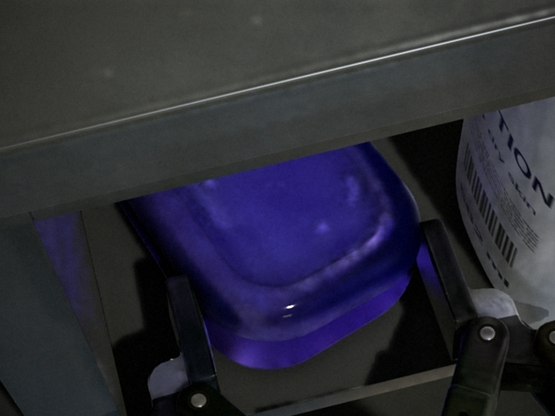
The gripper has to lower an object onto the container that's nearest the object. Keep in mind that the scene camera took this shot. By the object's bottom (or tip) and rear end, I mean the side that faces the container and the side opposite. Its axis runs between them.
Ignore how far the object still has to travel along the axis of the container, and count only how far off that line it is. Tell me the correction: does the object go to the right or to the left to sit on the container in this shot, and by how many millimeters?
To the left, 0.8 millimeters
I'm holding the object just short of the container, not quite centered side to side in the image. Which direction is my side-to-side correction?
Leftward.
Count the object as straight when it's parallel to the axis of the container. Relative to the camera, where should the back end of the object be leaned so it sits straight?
Toward the camera
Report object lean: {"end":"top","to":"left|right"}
{"end":"top","to":"right"}
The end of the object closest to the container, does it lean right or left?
It leans left.
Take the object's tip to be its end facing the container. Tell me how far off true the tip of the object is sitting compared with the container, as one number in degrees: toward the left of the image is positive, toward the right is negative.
1.9°
